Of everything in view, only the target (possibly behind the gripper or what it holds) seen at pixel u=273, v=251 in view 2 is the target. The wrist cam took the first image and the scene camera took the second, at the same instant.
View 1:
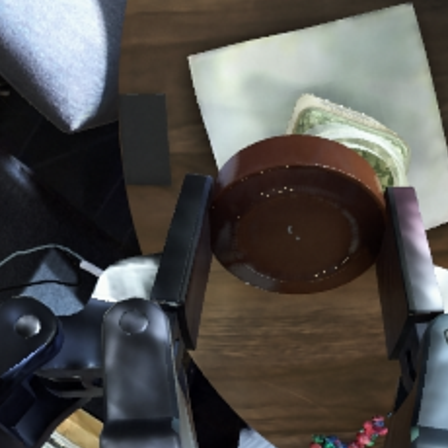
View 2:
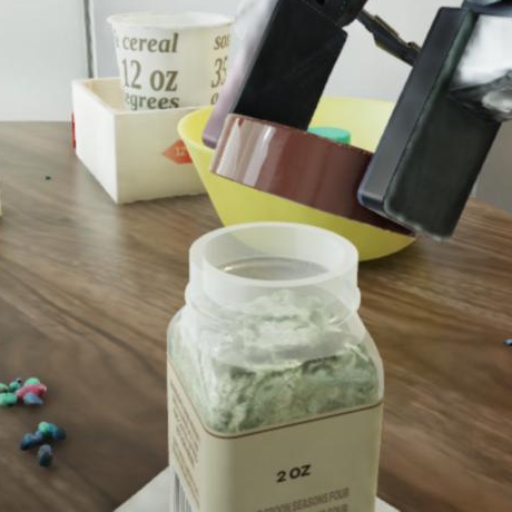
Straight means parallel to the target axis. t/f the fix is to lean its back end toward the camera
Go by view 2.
true

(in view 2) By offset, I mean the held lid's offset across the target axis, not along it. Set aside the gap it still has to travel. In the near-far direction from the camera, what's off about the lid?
It's too near the camera.

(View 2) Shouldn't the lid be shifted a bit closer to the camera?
No

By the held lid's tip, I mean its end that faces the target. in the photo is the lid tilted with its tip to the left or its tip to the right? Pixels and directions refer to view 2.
left

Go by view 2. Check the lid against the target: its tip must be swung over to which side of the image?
Right

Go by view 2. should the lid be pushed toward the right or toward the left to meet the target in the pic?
toward the left

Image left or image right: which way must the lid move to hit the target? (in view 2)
Image left

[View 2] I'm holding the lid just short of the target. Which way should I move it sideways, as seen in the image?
Left.
